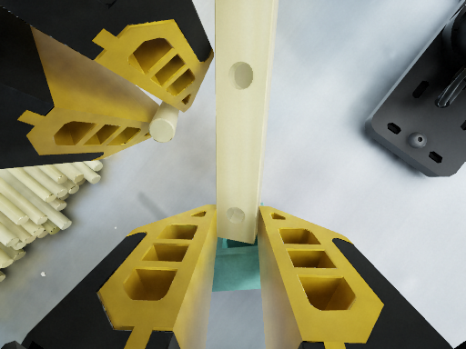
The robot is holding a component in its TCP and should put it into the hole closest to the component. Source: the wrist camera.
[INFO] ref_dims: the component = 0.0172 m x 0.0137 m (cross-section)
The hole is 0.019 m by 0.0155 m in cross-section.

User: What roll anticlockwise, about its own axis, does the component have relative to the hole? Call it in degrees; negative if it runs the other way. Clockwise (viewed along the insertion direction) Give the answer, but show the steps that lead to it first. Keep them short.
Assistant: Across its leading end, its midline runs from (220, 228) to (256, 234)
Matched to the hole, that would run from (219, 230) to (256, 232)
So it's rolled about 13° clockwise
Final answer: -13
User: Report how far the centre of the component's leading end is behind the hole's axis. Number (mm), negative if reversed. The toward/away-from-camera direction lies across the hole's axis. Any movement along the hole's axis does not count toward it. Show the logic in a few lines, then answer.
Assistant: Leading end at (238, 231), hole at (240, 236)
Gap along the axis ≈ 10.9 mm
Pushed straight in, it lands at (240, 248)
Its miss has a component of 12.3 px toward the viewer
Scale that way ≈ 1.41 px/mm
Offset = 12.3 / 1.41 = 8.7 mm
Final answer: -8.7
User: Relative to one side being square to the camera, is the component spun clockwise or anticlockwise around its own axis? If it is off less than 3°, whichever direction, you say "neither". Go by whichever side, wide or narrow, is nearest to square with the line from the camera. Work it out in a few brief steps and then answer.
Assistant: Across its leading end, its midline runs from (220, 228) to (256, 234)
Square to the camera, that would run from (219, 230) to (256, 232)
So it's rolled about 12° clockwise
Final answer: clockwise
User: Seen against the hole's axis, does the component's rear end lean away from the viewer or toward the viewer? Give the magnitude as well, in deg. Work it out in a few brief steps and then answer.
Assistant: If it were straight, the component would be seen about 49° from end-on
It's seen about 51° from end-on
Its rear end leans 51 - 49 = 2° away from the viewer, so its leading end points toward the viewer
Final answer: 2° away
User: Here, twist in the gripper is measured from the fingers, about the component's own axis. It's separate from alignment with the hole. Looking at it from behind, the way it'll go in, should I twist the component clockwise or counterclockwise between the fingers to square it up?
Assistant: counterclockwise
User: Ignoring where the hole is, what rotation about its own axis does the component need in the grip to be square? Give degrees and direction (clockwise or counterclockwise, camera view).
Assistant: 13° counterclockwise
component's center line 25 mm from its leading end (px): (240, 183)
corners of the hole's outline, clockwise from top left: (224, 227), (257, 225), (260, 245), (222, 248)
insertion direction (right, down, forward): [0.13, 0.89, 0.44]
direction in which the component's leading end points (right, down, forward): [-0.02, 0.91, 0.41]
